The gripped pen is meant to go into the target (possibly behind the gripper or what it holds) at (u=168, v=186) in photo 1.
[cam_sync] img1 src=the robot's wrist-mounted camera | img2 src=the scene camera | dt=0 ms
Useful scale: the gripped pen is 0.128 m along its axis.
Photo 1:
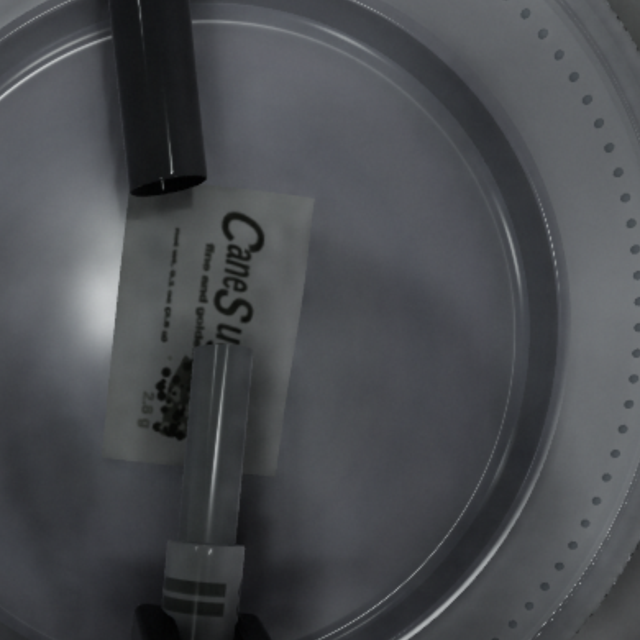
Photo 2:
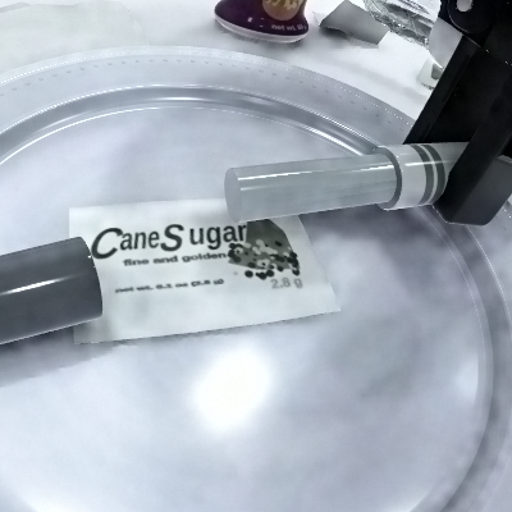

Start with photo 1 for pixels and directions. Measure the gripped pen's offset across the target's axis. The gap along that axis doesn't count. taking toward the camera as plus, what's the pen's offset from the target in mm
+5.0 mm
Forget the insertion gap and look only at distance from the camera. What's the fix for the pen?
Move it away from the camera.
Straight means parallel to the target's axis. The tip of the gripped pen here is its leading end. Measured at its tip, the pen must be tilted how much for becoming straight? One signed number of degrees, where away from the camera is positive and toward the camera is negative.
-9°
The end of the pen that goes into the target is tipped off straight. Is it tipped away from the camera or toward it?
away
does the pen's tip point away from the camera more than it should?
yes
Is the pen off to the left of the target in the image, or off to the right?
It's off to the right.
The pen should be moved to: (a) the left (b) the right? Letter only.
a
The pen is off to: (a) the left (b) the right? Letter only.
b
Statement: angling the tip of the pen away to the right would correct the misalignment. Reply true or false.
false
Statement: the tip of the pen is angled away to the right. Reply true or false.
true
